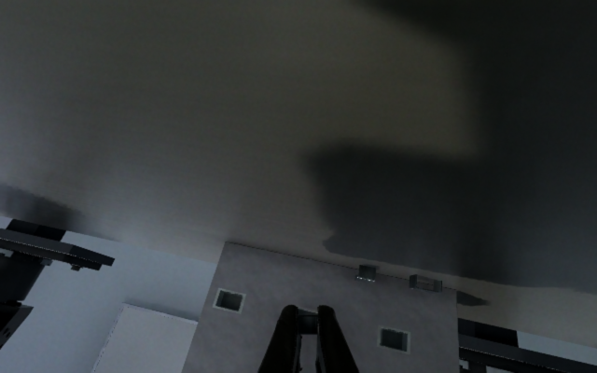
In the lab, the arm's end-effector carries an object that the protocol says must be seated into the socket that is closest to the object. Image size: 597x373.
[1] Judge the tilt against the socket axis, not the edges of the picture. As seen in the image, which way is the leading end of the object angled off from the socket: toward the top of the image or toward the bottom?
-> top
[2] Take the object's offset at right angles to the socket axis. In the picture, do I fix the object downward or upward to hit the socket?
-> Fix it upward in the picture.
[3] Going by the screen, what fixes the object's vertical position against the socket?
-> Bring it higher
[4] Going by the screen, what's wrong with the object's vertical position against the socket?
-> It's low
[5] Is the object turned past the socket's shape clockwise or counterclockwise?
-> counterclockwise
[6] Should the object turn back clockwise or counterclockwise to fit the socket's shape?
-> clockwise
